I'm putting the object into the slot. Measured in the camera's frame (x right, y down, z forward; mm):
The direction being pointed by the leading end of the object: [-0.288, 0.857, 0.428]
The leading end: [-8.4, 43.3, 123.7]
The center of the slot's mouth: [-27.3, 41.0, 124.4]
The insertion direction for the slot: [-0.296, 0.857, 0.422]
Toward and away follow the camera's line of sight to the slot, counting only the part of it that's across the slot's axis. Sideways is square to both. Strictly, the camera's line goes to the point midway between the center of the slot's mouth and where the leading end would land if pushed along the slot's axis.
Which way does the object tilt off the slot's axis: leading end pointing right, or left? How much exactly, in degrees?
Right, 0.5°
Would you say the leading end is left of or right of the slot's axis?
Right
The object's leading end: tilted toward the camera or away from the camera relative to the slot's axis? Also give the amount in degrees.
Away, 0.4°
